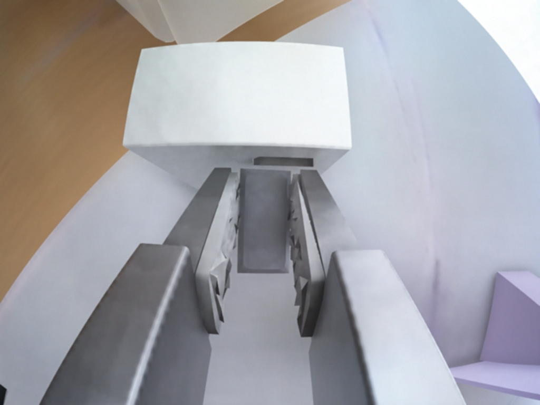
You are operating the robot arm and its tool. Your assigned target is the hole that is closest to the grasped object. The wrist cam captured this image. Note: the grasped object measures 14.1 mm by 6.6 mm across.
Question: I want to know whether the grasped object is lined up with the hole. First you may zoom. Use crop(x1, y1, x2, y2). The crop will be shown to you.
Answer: crop(180, 130, 350, 300)
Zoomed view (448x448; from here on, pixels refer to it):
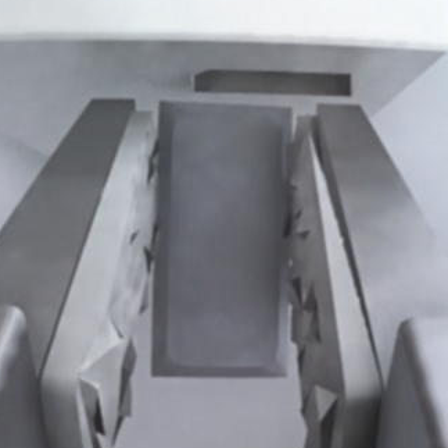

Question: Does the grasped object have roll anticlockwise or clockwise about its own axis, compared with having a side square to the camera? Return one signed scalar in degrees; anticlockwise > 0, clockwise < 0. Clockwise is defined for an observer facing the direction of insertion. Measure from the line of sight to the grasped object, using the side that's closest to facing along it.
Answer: -7

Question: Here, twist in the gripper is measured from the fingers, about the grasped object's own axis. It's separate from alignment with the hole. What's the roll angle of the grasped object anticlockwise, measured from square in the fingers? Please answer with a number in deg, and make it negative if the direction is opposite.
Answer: -7
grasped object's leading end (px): (225, 106)

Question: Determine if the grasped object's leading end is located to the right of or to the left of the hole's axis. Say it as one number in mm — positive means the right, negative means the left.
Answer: -5.4
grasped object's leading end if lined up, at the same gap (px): (276, 103)
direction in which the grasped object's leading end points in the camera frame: [0.02, -0.99, 0.10]
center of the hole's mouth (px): (277, 83)
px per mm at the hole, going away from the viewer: 2.3

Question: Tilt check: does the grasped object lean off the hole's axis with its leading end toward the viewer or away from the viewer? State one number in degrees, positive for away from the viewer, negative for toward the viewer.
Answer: 1

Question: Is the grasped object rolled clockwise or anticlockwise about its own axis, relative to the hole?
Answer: clockwise
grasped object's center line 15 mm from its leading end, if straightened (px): (222, 248)
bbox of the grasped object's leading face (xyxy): [158, 97, 291, 115]
